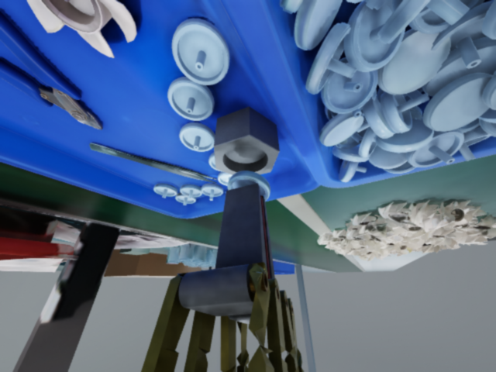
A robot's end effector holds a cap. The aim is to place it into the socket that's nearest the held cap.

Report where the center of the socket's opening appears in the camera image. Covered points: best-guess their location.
[245, 160]
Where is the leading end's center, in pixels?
[249, 185]
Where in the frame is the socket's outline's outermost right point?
[267, 160]
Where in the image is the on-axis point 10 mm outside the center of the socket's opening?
[245, 170]
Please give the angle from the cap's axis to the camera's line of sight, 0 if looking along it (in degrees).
50°
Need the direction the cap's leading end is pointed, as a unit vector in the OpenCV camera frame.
[0.22, -0.74, 0.64]
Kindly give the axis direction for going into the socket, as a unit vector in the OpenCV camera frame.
[0.00, -0.88, 0.48]
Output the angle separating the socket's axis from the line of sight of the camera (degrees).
53°
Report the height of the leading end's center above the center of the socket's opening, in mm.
24 mm
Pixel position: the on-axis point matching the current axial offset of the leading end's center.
[245, 186]
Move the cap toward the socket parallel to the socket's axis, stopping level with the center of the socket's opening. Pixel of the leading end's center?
[249, 159]
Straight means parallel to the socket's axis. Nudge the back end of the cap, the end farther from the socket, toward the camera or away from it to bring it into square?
Away from it
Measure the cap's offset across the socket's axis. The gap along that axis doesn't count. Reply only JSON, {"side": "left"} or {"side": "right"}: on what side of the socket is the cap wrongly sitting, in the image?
{"side": "right"}
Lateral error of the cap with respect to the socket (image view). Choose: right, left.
Right
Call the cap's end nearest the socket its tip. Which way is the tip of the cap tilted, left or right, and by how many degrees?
Right, 13 degrees
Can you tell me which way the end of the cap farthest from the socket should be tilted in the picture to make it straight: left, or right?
Right
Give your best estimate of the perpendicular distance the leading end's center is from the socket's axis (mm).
4 mm
